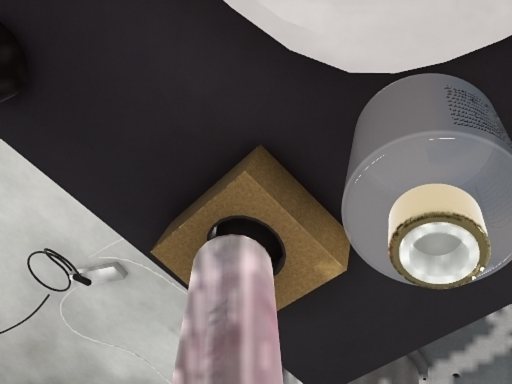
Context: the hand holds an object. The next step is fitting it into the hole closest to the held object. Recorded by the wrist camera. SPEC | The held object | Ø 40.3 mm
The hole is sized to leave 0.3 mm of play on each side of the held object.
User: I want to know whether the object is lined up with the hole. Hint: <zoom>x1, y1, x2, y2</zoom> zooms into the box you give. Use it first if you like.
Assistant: <zoom>110, 134, 360, 384</zoom>
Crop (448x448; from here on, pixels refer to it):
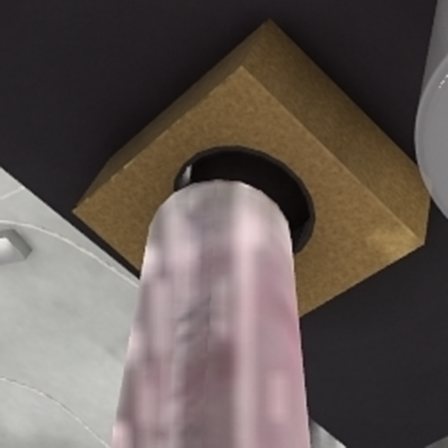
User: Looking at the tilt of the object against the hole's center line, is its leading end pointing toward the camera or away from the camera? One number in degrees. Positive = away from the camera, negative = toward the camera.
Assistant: 12
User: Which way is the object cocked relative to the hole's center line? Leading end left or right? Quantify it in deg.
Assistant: left, 12 degrees
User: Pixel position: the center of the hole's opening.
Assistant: (242, 207)
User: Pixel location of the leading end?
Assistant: (219, 242)
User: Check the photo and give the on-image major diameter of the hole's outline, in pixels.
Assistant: 136 px
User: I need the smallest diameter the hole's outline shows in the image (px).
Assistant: 103 px
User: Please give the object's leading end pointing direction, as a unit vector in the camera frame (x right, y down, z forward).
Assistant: [-0.02, -0.40, 0.92]
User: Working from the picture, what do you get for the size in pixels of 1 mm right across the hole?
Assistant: 3.3
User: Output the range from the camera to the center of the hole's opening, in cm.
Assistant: 25.4 cm
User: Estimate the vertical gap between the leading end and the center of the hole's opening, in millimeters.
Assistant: 17.4 mm
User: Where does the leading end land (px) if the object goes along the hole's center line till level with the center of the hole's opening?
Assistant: (236, 205)
